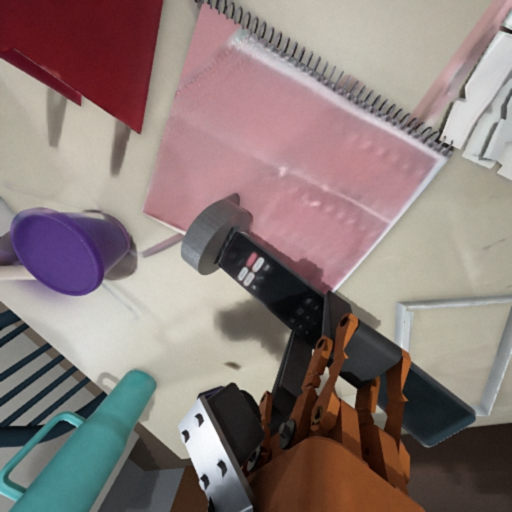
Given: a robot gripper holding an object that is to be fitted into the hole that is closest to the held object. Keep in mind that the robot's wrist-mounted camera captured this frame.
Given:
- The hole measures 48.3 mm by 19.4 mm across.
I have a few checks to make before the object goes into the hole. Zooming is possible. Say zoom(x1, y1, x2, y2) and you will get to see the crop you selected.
zoom(180, 140, 370, 330)
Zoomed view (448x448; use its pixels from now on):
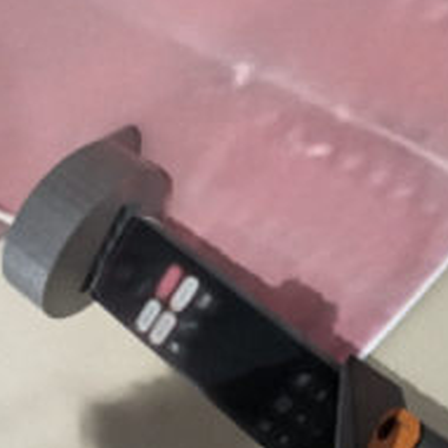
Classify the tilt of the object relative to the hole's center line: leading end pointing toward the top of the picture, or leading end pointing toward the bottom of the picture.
Up
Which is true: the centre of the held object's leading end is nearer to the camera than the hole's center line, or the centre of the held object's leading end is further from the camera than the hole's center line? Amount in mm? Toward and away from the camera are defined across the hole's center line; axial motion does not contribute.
Can't tell exactly from this view: probably between 5 mm nearer and 8 mm further. I'd look again from closer, or from another side.
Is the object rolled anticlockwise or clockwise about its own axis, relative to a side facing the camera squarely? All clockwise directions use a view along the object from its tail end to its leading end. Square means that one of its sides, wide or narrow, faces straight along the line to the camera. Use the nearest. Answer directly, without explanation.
Anticlockwise
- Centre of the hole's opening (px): (110, 248)
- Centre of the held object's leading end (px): (116, 253)
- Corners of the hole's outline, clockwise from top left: (121, 204), (144, 200), (101, 284), (76, 295)
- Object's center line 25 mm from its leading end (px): (158, 287)
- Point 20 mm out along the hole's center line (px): (144, 274)
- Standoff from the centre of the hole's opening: 4 mm
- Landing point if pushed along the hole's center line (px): (109, 248)
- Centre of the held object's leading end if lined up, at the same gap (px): (116, 253)
